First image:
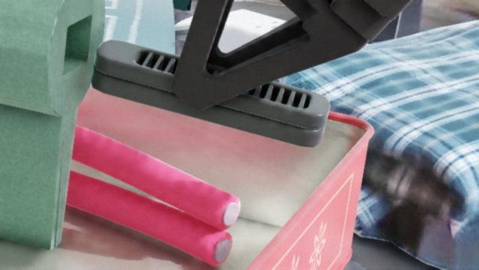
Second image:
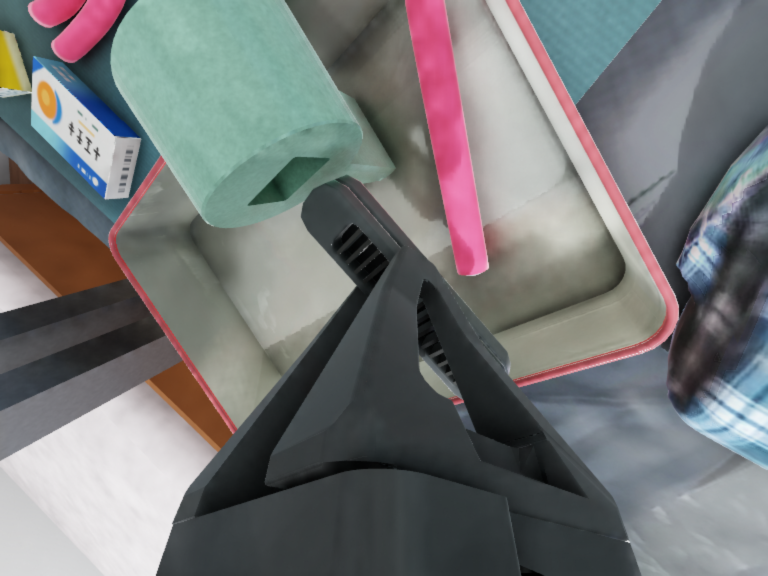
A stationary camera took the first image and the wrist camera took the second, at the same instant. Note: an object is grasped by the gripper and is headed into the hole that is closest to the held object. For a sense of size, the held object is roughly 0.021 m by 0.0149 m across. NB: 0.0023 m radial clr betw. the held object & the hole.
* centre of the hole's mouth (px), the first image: (77, 44)
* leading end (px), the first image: (95, 62)
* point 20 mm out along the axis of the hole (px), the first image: (125, 54)
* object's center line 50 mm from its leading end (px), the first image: (218, 95)
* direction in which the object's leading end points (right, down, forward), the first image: [-0.96, -0.26, 0.08]
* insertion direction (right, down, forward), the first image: [-0.95, -0.21, 0.24]
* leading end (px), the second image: (319, 190)
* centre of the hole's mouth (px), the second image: (289, 181)
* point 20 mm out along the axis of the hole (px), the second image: (322, 233)
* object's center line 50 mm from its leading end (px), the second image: (415, 298)
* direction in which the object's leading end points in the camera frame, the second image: [-0.66, -0.75, -0.09]
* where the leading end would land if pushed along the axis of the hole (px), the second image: (309, 173)
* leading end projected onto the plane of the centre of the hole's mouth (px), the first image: (80, 58)
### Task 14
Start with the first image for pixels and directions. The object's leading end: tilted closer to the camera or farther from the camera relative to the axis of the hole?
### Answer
closer
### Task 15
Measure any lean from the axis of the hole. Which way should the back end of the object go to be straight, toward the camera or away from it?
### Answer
Toward the camera, by 9.3°.
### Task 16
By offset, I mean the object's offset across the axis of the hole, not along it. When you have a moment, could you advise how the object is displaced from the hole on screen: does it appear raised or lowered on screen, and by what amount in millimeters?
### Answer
Lowered, 5.3 mm
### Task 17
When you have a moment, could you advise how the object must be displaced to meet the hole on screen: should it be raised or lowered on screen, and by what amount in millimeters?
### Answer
Raised, 5.3 mm
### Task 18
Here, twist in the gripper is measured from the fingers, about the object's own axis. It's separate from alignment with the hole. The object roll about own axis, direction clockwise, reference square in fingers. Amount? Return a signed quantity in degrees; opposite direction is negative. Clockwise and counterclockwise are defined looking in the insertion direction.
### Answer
-4.0
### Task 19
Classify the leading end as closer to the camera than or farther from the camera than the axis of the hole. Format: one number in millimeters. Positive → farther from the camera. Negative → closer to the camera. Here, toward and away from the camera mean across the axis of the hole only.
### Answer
5.9
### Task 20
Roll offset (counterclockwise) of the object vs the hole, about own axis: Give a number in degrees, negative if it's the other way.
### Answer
8.1
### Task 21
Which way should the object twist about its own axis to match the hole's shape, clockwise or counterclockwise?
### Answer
clockwise
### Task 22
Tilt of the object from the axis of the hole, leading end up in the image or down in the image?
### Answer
up
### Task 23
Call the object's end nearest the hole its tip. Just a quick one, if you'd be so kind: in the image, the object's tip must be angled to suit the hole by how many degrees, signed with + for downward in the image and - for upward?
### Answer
+3.1°
